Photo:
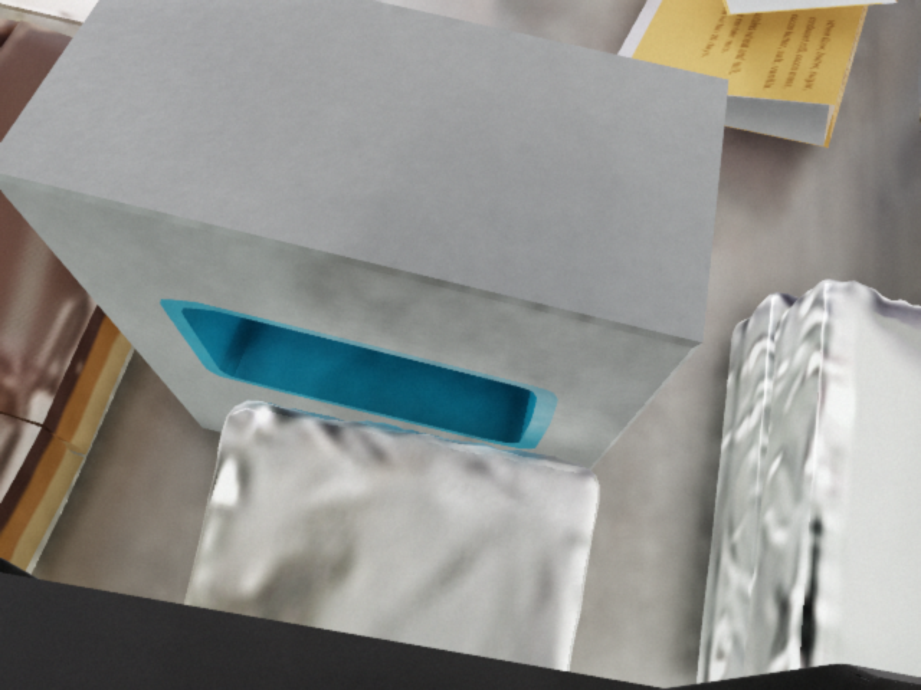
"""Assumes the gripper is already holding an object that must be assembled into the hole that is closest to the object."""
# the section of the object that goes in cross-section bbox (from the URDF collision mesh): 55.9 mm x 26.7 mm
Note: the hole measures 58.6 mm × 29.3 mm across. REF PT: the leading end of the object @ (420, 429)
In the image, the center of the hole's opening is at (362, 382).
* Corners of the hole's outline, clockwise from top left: (174, 300), (543, 392), (517, 448), (220, 374)
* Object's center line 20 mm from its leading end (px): (394, 555)
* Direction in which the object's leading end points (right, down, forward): [0.20, -0.97, 0.13]
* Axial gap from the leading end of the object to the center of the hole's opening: 7.3 mm
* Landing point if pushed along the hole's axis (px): (432, 387)
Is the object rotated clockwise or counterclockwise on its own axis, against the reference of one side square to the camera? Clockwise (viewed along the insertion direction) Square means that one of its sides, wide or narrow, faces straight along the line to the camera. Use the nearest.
Clockwise
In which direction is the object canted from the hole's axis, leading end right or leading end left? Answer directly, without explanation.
Left
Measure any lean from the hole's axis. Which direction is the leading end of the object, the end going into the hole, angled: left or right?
left
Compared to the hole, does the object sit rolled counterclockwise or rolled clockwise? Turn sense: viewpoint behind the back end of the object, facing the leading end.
Clockwise
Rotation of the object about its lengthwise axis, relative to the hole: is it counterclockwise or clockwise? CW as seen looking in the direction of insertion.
Clockwise
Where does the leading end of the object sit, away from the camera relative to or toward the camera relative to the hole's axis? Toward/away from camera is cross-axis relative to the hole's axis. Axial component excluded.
Toward
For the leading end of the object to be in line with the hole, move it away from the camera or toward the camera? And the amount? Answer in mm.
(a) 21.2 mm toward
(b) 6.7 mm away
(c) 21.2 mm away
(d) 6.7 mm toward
b
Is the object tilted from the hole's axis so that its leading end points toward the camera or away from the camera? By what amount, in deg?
17.7° toward
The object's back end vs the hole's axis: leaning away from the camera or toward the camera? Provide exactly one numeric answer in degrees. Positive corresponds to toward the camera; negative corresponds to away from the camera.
-17.7
